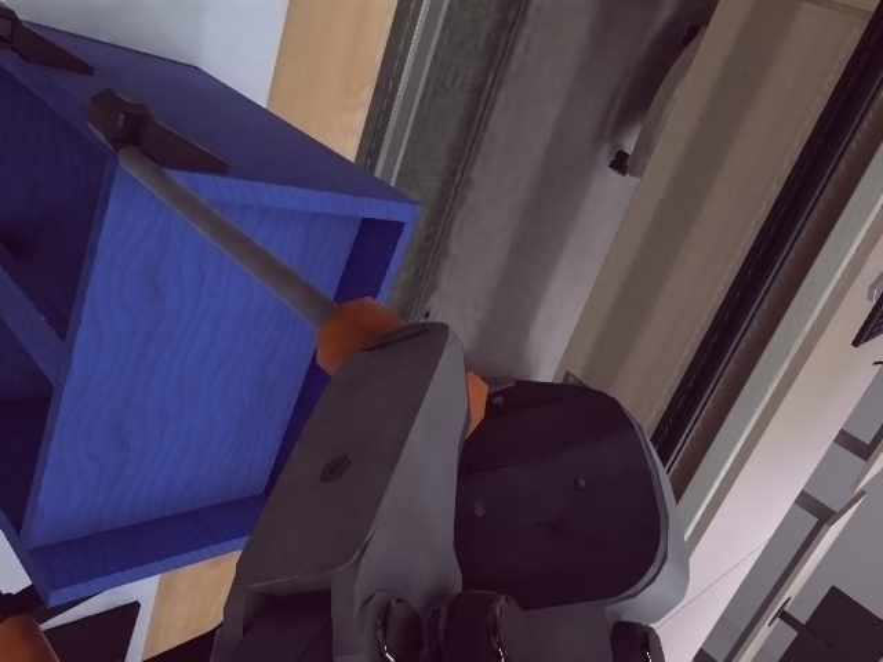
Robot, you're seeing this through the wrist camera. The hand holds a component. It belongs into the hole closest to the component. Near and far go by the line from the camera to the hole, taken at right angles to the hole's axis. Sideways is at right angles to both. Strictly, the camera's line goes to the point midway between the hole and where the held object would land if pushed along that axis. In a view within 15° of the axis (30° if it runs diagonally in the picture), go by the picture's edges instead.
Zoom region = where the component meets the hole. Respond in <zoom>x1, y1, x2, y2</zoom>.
<zoom>60, 80, 200, 220</zoom>
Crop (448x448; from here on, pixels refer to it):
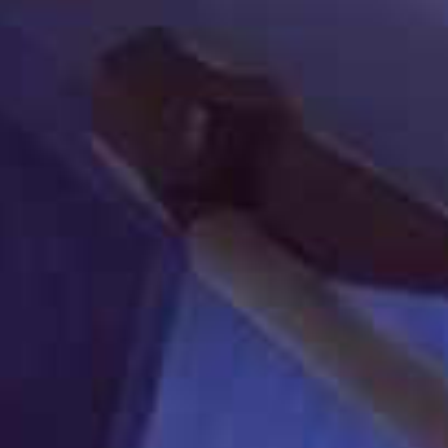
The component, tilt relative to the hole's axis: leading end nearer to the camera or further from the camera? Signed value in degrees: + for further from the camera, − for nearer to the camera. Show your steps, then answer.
If it were straight, the component would be seen about 32° from end-on
It's seen about 25° from end-on
Its back end leans 32 - 25 = 7° nearer to the camera, so its leading end points further from the camera
Answer: +7
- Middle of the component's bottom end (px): x=205, y=233
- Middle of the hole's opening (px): x=226, y=156
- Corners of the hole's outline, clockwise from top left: x=194, y=104, x=278, y=122, x=256, y=205, x=173, y=190
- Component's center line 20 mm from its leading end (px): x=294, y=305
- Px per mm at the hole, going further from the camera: 11.0
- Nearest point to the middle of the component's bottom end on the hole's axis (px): x=239, y=166
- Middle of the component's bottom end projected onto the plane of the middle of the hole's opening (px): x=192, y=223
